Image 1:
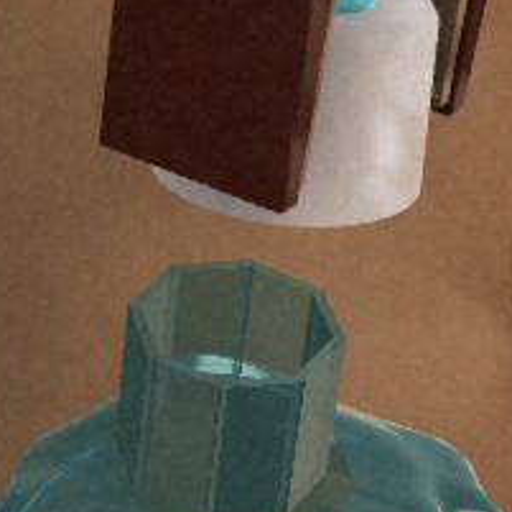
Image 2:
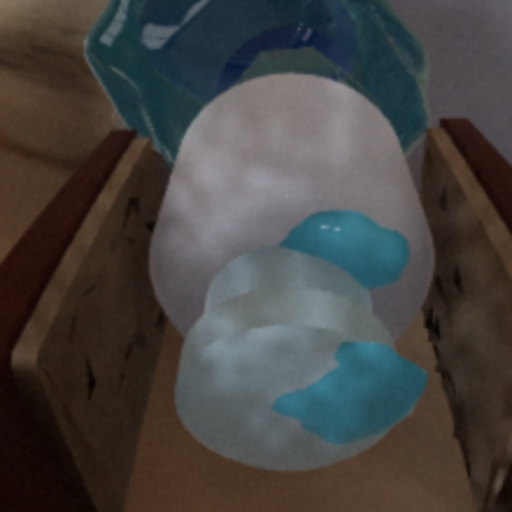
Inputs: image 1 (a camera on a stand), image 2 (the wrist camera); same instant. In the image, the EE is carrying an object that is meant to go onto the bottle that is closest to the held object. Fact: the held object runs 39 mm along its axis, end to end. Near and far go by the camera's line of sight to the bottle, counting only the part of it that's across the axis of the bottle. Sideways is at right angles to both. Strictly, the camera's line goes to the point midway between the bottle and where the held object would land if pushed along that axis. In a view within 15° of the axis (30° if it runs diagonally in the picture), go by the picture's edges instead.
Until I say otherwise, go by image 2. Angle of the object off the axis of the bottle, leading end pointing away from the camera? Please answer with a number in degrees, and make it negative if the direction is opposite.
-2

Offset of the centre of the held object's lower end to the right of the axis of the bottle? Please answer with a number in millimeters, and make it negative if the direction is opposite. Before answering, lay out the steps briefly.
Leading end at (290, 182), bottle at (312, 140)
Gap along the axis ≈ 17.6 mm
Pushed straight on, it lands at (271, 142)
Its miss has a component of 36.6 px to the left
Scale that way ≈ 6.16 px/mm
Offset = 36.6 / 6.16 = 5.9 mm
Answer: -5.9

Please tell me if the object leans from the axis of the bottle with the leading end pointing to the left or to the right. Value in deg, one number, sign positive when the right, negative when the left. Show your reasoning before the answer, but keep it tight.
Leading end at (290, 182)
30 mm back along its center line: (293, 343)
If it were straight, that would be at (348, 309)
The difference has a component of 66.6 px to the left
At about 10.87 px/mm, that's 66.6 / 10.87 = 6.1 mm
Its rear end leans asin(6.1 / 30) = 12° that way, so its leading end points to the right
Answer: 12

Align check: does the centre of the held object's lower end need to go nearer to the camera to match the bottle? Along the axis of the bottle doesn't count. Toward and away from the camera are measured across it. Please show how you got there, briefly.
Image 2: leading end at (290, 182), bottle at (312, 140)
Image 1: leading end at (286, 172), bottle at (237, 322)
Let g be the gap along the axis, d the offset away from image 2's camera, and s the offset to the right in image 2
s ≈ -5.9 mm
In image 2 it looks 3.1 mm out along the axis: 0.37 g + 0.92 d + 0.08 s = 3.1
In image 1 it looks 17.6 mm out along the axis: 0.8 g + 0.02 d - 0.59 s = 17.6
Solving: g = 17.7 mm, d = -3.2 mm
Answer: No
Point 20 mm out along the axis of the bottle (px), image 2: (344, 187)
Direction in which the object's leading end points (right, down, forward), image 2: [-0.03, -0.60, 0.80]
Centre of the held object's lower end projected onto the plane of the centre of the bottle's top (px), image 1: (270, 296)
